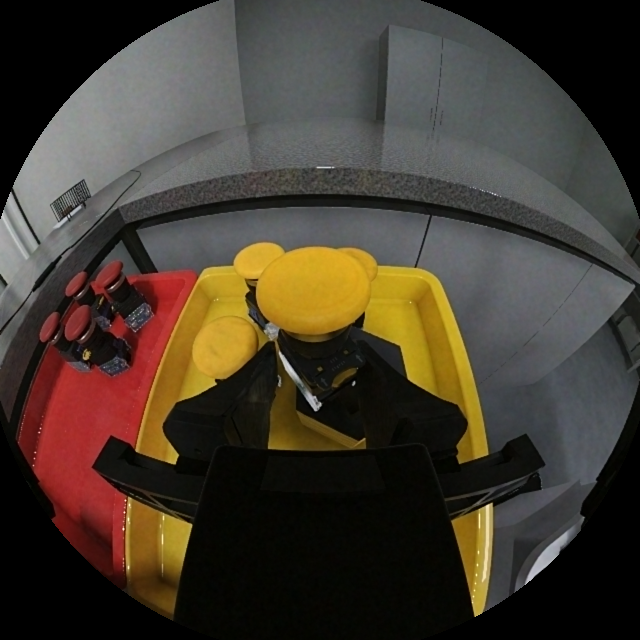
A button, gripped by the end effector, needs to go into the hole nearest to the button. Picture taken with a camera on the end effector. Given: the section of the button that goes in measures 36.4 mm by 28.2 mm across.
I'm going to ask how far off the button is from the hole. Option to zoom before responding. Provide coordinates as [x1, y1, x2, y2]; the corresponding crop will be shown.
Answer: [220, 250, 430, 460]
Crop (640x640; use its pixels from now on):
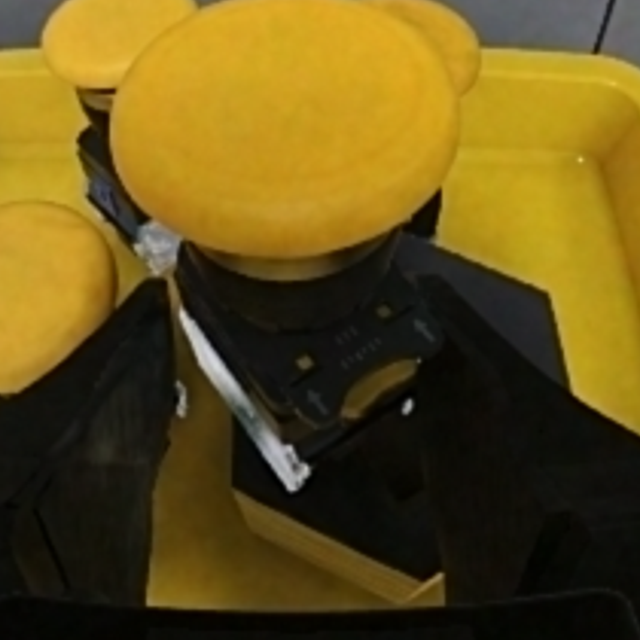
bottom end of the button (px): [305, 385]
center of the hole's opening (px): [406, 384]
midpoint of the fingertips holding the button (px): [300, 319]
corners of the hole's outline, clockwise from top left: [288, 347], [411, 278], [526, 418], [399, 505]
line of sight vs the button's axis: 24°
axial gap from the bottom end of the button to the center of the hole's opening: 4 mm
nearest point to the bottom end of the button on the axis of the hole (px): [408, 375]
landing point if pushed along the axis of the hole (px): [305, 393]

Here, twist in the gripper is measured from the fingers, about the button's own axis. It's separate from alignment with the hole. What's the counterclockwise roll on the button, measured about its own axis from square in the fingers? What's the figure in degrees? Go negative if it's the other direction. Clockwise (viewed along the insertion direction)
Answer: +34

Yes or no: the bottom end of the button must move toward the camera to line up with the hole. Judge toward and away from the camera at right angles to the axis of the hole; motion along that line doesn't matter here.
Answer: no

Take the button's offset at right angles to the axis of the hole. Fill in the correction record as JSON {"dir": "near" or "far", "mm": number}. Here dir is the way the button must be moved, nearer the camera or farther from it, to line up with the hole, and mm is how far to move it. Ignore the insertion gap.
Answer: {"dir": "far", "mm": 4}

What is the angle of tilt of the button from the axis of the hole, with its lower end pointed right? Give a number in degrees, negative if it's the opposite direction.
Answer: +1

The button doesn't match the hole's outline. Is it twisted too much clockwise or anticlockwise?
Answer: anticlockwise

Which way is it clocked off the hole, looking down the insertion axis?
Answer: Counterclockwise

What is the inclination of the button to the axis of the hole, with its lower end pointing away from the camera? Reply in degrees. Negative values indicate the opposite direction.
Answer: 0
